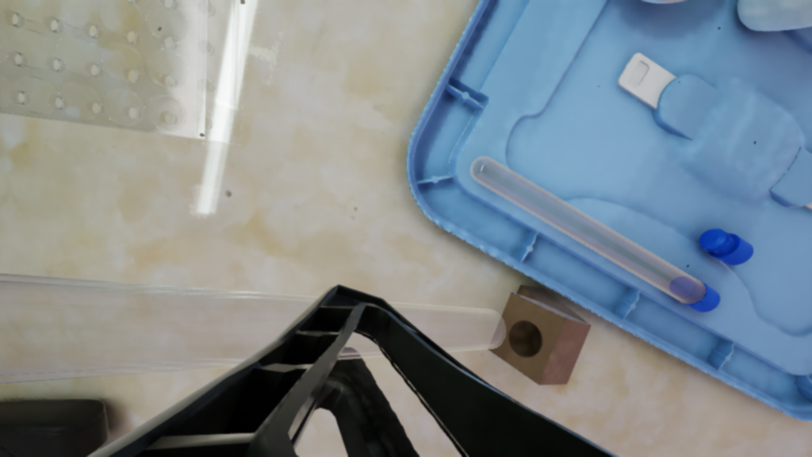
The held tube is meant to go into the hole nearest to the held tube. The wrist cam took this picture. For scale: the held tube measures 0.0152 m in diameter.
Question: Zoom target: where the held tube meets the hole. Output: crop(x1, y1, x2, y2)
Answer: crop(390, 250, 580, 440)
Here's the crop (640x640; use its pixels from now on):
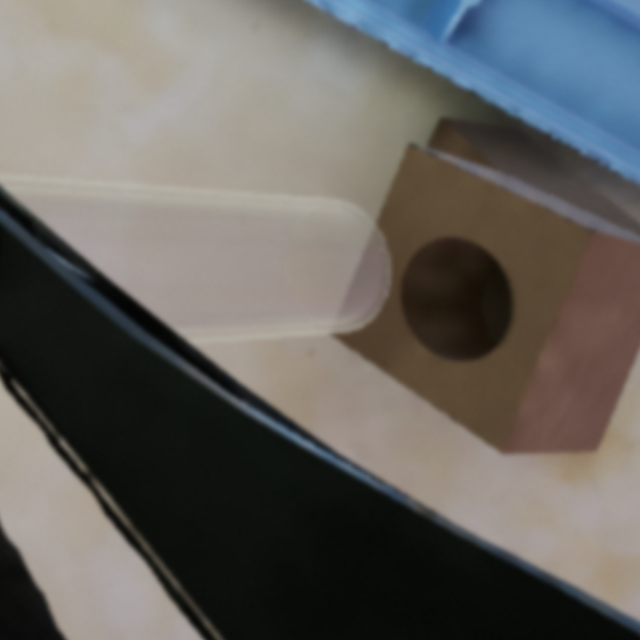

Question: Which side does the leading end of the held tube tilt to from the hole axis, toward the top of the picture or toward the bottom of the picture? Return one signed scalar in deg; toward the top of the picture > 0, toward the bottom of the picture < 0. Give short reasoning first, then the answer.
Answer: Leading end at [332, 264]
30 mm back along its center line: [172, 264]
If it were straight, that would be at [165, 236]
The difference has a component of 26.6 px toward the bottom of the picture
At about 10.28 px/mm, that's 26.6 / 10.28 = 2.6 mm
Its back end leans asin(2.6 / 30) = 5° that way, so its leading end points toward the top of the picture
Final answer: 5

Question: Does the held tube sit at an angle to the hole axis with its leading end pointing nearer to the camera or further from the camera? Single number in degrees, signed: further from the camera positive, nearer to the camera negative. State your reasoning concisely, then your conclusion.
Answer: Leading end at [332, 264]
30 mm back along its center line: [172, 264]
If it were straight, that would be at [165, 236]
The difference has a component of 9.8 px nearer to the camera
At about 7.52 px/mm, that's 9.8 / 7.52 = 1.3 mm
Its back end leans asin(1.3 / 30) = 2° that way, so its leading end points further from the camera
Final answer: 2

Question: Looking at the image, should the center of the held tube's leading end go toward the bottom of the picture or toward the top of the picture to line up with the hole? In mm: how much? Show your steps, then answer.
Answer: Leading end at [332, 264], hole at [454, 298]
Gap along the axis ≈ 28.0 mm
Pushed straight in, it lands at [449, 284]
Its miss has a component of 12.6 px toward the top of the picture
Scale that way ≈ 7.71 px/mm
Offset = 12.6 / 7.71 = 1.6 mm
Final answer: 1.6 mm down

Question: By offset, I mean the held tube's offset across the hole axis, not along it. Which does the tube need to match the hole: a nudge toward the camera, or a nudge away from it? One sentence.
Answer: It needs a nudge toward the camera.

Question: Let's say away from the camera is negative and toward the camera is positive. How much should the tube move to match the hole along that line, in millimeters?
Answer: +0.8 mm
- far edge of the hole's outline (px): [400, 289]
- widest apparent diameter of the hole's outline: 127 px
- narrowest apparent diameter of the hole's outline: 109 px
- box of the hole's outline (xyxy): [400, 237, 512, 361]
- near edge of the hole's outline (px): [512, 307]
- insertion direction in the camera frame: [0.73, 0.29, 0.62]
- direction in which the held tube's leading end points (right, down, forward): [0.71, 0.22, 0.67]
